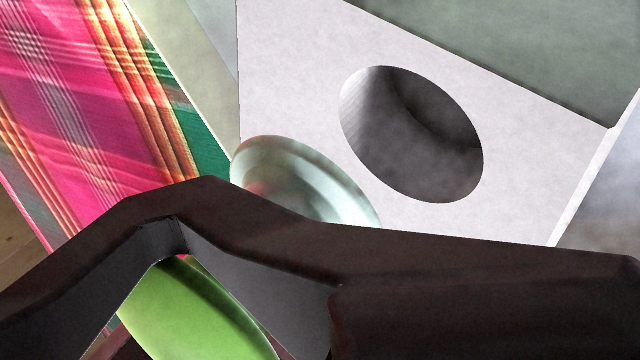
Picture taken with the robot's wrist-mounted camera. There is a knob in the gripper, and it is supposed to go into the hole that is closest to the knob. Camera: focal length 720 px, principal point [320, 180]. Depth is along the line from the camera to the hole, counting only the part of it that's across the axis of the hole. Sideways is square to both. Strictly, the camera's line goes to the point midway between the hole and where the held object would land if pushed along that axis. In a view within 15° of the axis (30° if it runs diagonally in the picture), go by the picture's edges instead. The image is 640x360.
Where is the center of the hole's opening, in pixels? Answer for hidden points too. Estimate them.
[406, 138]
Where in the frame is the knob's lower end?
[308, 208]
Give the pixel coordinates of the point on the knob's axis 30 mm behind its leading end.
[186, 340]
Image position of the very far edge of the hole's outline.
[372, 173]
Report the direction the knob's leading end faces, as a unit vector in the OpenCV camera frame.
[0.57, -0.60, 0.55]
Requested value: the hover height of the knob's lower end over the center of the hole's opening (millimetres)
31.9 mm
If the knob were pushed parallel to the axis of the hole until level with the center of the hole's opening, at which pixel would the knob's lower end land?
[407, 104]
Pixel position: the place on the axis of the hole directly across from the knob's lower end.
[313, 242]
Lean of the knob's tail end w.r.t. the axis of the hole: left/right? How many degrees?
0 deg
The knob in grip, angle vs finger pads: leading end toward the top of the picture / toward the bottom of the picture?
up
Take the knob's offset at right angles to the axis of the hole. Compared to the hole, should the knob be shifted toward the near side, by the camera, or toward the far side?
Toward the far side, 7.4 mm.
